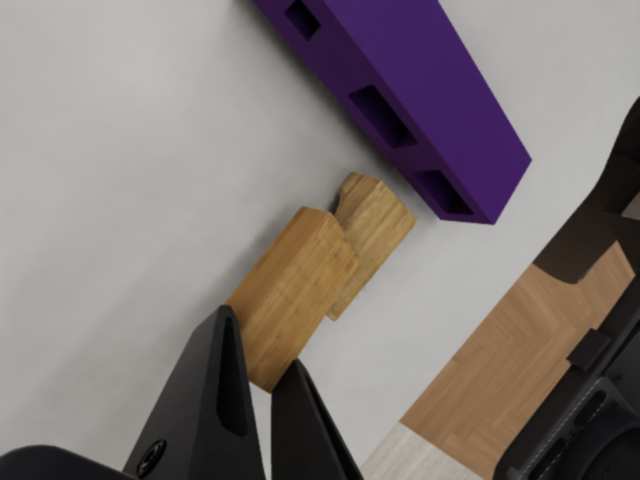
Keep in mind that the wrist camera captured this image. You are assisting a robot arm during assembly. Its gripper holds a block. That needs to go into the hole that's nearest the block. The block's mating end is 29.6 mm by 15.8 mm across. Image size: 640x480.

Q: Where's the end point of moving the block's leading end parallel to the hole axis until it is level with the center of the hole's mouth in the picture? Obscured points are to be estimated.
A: (396, 140)
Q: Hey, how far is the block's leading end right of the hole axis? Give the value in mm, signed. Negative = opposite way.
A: 9.3
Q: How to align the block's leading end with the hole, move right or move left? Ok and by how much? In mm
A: left, 9.3 mm
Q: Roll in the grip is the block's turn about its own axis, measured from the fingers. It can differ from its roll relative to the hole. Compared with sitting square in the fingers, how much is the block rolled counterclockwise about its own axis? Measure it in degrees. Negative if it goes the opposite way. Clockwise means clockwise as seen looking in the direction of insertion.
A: -16
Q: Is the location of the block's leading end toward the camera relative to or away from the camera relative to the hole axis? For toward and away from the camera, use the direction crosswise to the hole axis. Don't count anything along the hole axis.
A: away
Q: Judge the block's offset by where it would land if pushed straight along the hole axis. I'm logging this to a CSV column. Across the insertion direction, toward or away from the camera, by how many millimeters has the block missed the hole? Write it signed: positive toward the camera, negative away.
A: -6.9
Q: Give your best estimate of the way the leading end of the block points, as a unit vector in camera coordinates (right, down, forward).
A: [0.56, -0.76, 0.32]
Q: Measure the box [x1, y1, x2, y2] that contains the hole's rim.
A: [346, 83, 420, 148]
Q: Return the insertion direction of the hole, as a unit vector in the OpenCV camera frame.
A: [0.56, -0.81, 0.20]
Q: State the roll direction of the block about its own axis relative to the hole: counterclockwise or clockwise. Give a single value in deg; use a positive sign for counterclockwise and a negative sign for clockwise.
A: -16
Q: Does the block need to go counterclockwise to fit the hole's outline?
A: Yes
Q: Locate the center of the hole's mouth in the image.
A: (383, 119)
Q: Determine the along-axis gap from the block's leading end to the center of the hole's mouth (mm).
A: 47.1 mm
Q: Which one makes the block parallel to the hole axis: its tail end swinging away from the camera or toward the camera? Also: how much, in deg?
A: away, 7 degrees
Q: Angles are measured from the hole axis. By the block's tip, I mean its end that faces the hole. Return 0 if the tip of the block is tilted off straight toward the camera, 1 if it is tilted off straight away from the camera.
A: 1
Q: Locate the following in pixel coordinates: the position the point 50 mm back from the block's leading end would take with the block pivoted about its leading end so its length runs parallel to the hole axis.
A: (256, 345)
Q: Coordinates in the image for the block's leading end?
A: (333, 232)
